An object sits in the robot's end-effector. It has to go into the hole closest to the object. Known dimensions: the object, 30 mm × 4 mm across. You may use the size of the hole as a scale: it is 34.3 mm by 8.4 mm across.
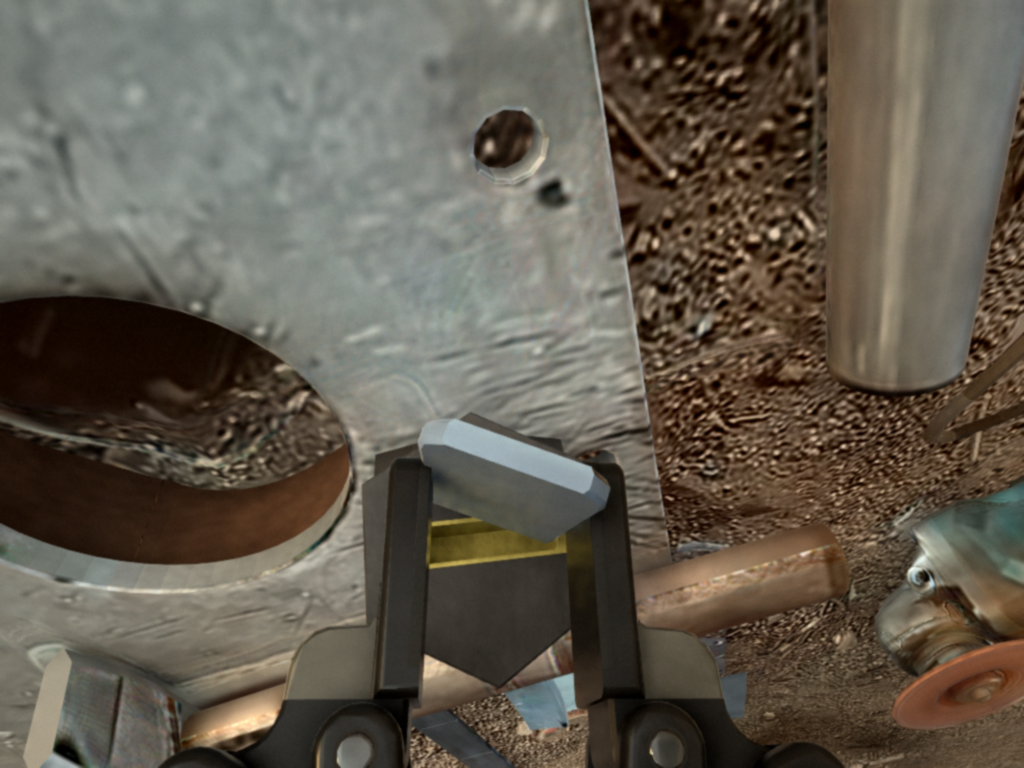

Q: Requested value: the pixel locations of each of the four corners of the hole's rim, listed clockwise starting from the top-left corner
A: (408, 528), (554, 513), (559, 548), (410, 566)
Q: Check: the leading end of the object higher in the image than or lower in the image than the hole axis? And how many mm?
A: higher, 5 mm
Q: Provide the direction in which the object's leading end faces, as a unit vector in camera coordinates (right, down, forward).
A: [-0.09, 0.32, 0.94]
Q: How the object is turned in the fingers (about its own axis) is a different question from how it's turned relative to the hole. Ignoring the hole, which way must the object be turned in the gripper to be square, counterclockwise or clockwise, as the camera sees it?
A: It must be turned counterclockwise in the gripper.
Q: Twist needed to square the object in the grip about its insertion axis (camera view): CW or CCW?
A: CCW
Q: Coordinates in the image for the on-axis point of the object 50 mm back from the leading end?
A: (510, 474)
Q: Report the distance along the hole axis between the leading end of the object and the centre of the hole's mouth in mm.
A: Can't tell exactly from nearly end-on: probably 0 to 14 mm. A look from the side would help.
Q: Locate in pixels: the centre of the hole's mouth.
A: (484, 539)
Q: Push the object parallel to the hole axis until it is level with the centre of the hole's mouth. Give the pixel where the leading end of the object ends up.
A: (491, 516)
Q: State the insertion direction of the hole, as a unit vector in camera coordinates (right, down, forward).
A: [-0.09, 0.39, 0.92]
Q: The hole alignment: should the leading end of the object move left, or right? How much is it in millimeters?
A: left, 2 mm
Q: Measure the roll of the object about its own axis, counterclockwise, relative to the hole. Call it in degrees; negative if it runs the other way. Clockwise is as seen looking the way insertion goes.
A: -25
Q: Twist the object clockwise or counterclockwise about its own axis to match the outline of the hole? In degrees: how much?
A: counterclockwise, 25°
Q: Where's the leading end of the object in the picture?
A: (492, 514)
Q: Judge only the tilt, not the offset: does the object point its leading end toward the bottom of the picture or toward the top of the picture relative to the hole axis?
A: up
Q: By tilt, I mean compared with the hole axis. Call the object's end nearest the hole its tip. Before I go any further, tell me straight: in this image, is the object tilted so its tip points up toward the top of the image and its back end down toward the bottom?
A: Yes
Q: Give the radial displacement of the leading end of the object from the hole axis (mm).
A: 6 mm
